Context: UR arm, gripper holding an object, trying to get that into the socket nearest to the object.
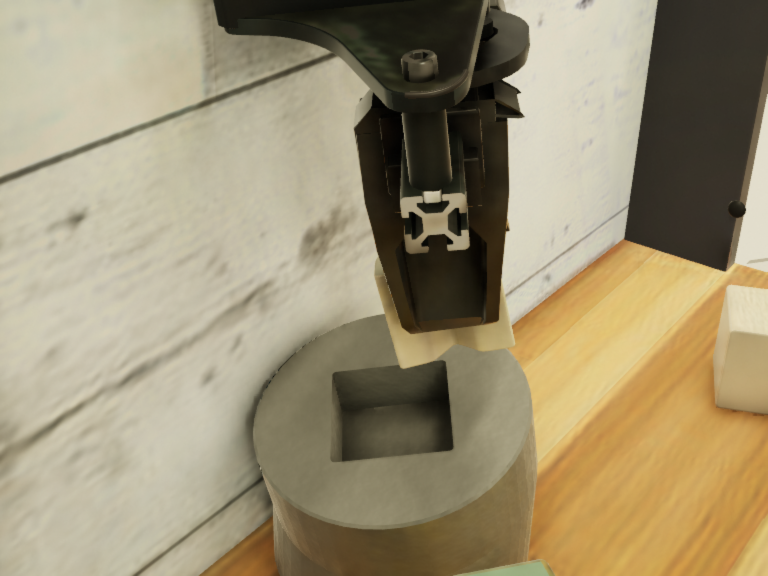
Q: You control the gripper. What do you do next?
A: Tilt the object's rear end 4° right and 9° towards the camera, pivoting on its leading end. Turn it 3° clockwise, as seen from its rear end. Move the object 17.5 mm left and 2.7 mm away from the camera. Then slide it straight in.

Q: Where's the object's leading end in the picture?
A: (453, 324)

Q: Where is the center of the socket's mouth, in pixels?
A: (390, 409)

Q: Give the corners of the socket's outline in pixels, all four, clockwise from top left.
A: (332, 372), (447, 359), (453, 450), (329, 463)

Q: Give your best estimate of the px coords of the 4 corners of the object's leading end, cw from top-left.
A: (395, 303), (502, 282), (515, 347), (399, 370)

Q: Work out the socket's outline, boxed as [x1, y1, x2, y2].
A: [329, 359, 453, 463]

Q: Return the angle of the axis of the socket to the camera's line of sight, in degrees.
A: 42°

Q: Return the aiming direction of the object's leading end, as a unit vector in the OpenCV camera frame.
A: [0.23, 0.80, 0.55]

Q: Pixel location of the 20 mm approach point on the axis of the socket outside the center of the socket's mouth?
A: (377, 351)

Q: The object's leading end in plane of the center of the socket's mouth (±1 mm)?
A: No

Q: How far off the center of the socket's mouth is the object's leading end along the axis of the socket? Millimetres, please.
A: 26.6 mm

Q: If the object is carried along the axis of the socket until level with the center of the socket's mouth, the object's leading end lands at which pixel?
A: (465, 404)

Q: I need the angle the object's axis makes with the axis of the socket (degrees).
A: 9°
